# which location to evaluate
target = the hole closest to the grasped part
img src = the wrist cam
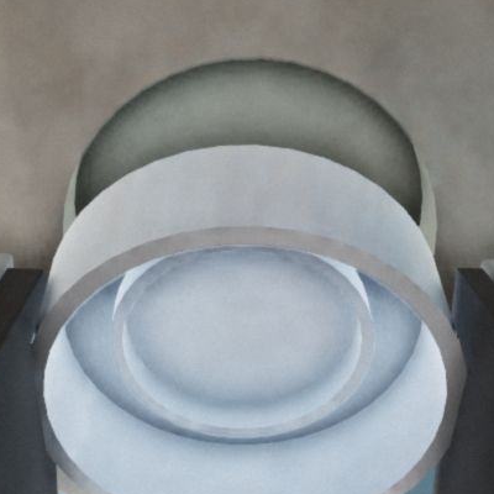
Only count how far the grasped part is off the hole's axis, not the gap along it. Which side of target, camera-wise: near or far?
Far.
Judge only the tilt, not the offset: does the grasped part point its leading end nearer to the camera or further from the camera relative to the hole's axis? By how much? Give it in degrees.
Nearer, 10°
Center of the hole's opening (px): (246, 242)
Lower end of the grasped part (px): (240, 308)
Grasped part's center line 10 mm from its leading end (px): (241, 387)
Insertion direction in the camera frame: [0.07, -0.44, 0.89]
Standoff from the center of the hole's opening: 9 mm
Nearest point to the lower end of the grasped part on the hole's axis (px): (248, 284)
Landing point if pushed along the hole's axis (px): (239, 263)
